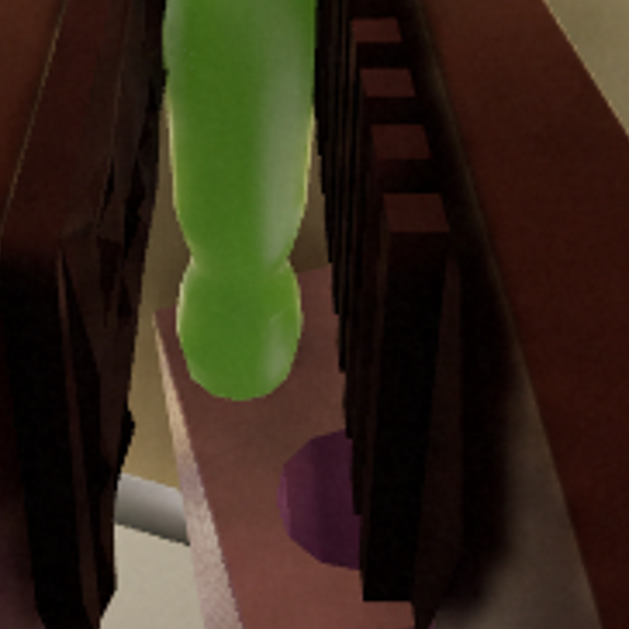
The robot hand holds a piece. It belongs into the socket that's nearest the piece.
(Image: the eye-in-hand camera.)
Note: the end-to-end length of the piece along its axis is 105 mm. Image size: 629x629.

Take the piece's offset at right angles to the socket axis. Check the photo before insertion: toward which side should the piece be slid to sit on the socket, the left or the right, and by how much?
The right, 8.5 mm
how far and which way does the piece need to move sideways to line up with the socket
8.5 mm right
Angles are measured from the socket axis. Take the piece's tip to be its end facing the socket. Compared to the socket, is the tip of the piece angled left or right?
Left.
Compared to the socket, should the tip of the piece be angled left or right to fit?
Right.
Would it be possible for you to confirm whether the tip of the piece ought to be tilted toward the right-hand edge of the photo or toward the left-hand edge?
It ought to be tilted toward the right-hand edge.
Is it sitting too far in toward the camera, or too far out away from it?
Too far out away from it
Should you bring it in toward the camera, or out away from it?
In toward the camera
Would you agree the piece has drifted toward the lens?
No
